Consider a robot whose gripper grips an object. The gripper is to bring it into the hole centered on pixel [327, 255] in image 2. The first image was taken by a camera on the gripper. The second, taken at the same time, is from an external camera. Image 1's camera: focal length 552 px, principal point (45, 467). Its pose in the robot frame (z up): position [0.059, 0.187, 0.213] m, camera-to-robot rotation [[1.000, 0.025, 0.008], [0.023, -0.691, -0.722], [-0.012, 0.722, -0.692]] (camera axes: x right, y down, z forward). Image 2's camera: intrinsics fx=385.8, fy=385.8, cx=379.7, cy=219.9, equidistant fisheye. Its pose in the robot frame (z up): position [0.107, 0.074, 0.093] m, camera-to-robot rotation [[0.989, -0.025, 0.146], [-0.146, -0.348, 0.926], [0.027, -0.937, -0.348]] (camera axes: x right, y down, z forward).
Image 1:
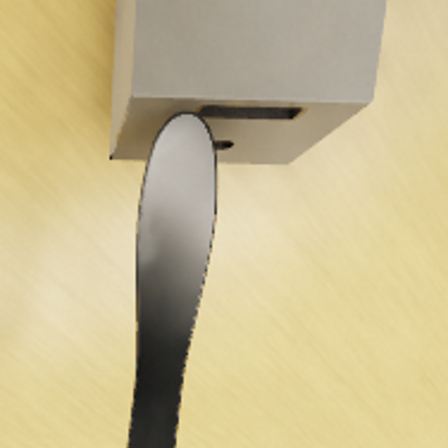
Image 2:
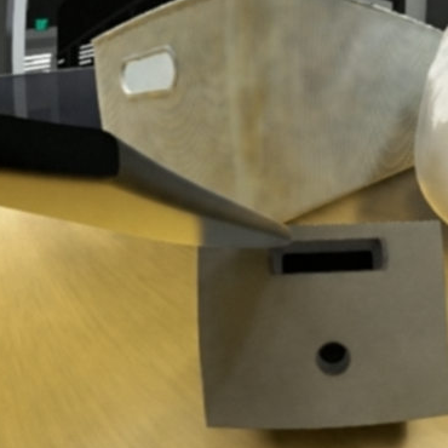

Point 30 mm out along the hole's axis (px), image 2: (328, 226)
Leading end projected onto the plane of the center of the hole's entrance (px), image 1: (187, 105)
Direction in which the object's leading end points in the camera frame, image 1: [0.04, -0.94, -0.33]

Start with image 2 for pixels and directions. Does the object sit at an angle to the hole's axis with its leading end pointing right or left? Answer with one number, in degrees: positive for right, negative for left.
0
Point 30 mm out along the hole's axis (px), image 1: (236, 243)
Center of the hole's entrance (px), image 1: (248, 112)
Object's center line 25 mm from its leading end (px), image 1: (175, 225)
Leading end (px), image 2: (255, 243)

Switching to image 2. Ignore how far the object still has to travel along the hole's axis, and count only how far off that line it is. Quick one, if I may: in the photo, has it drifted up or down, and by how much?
Up, 2.0 mm
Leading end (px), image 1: (187, 111)

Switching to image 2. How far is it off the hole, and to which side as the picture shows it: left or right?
16.0 mm to the left

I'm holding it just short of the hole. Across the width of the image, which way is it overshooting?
To the left.

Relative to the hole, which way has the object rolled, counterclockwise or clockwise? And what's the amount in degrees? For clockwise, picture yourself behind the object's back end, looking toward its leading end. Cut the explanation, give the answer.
1° clockwise
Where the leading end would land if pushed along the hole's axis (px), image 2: (256, 244)
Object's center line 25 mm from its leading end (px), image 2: (225, 234)

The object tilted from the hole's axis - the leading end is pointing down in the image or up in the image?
Up
